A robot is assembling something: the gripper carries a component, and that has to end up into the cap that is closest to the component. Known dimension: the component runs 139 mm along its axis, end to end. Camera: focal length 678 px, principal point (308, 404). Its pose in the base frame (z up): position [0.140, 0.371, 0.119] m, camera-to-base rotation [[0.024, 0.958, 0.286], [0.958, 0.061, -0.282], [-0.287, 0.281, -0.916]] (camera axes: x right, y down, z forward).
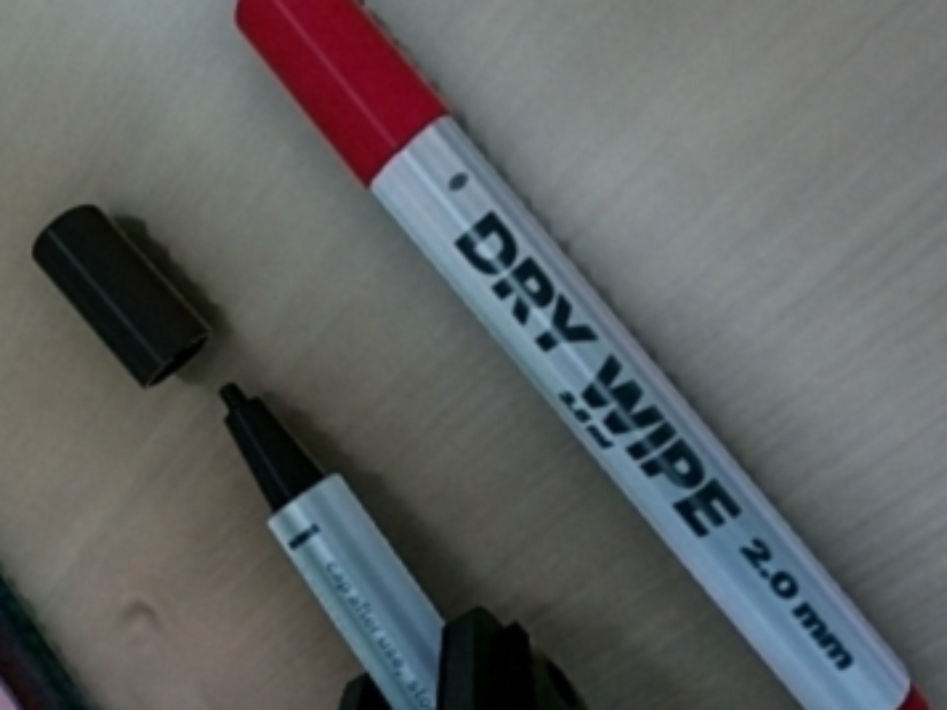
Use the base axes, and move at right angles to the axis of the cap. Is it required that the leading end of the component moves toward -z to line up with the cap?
No
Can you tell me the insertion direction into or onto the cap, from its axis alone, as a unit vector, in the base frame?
[-0.74, -0.67, 0.00]
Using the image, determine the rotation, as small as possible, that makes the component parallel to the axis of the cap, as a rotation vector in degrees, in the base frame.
[-9, 10, 0]
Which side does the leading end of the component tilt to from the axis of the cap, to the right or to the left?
Right
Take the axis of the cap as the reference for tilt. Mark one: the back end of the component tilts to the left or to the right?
left
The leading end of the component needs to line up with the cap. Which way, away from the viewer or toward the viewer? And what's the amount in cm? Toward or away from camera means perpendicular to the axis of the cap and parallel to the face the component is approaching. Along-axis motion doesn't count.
Can't tell exactly from this view: somewhere between 1.00 cm toward and 0.40 cm away. A closer look or another angle would help.
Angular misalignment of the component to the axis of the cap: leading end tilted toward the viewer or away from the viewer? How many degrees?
Away, 11 degrees
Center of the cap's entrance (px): (179, 361)
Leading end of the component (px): (226, 387)
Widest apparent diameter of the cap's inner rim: 77 px
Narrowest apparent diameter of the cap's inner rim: 11 px
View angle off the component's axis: 74 degrees
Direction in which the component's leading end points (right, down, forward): [-0.57, -0.80, 0.18]
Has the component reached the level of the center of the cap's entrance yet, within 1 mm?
No
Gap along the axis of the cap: 0.93 cm
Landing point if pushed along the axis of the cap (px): (192, 349)
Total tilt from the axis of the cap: 13 degrees
